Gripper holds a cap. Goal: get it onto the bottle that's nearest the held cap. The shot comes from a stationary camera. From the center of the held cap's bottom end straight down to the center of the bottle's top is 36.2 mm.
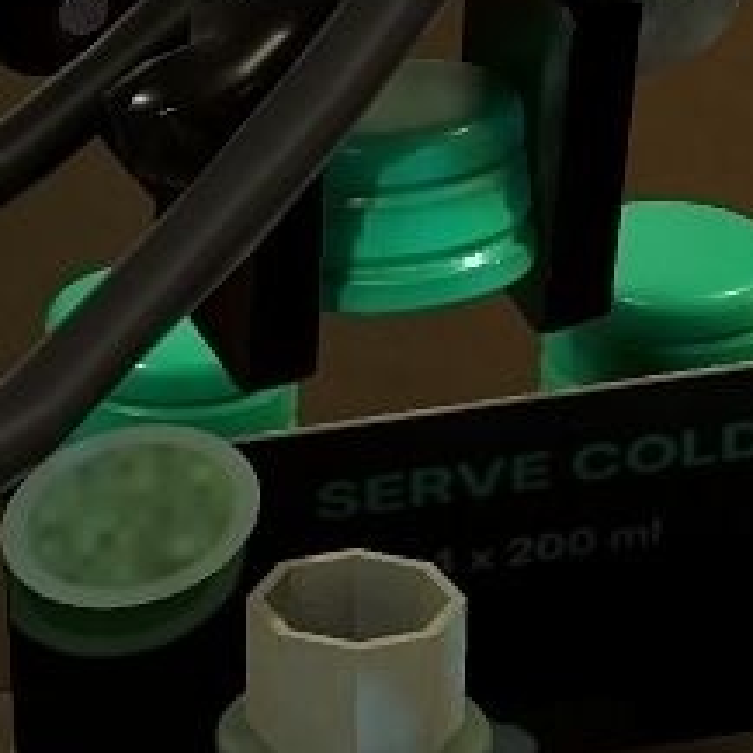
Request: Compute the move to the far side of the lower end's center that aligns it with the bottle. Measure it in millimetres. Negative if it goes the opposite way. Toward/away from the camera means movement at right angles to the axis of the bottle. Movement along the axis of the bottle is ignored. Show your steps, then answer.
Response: Lower end at (398, 269), bottle at (356, 598)
Gap along the axis ≈ 36.2 mm
Pushed straight on, it lands at (392, 613)
Its miss has a component of 14.6 px to the near side
Scale that way ≈ 4.89 px/mm
Offset = 14.6 / 4.89 = 3.0 mm
=> 3.0
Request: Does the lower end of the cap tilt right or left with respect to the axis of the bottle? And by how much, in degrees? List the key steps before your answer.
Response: Lower end at (398, 269)
10 mm back along its center line: (388, 166)
If it were straight, that would be at (400, 170)
The difference has a component of 11.8 px left
At about 10.86 px/mm, that's 11.8 / 10.86 = 1.1 mm
Its top leans asin(1.1 / 10) = 6° that way, so its lower end points right
=> right, 6°
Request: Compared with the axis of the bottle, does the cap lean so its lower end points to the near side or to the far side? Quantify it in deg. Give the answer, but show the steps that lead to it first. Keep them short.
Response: If it were straight, the cap would be seen about 65° from end-on
It's seen about 72° from end-on
Its top leans 72 - 65 = 7° to the far side, so its lower end points to the near side
=> near side, 7°
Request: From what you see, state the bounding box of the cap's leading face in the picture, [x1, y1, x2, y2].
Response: [259, 224, 537, 315]
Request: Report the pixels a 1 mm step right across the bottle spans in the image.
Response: 10.5
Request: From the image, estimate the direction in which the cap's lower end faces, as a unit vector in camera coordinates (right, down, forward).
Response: [0.07, 0.94, 0.35]
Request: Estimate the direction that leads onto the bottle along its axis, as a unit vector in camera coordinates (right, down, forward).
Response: [-0.05, 0.89, 0.44]
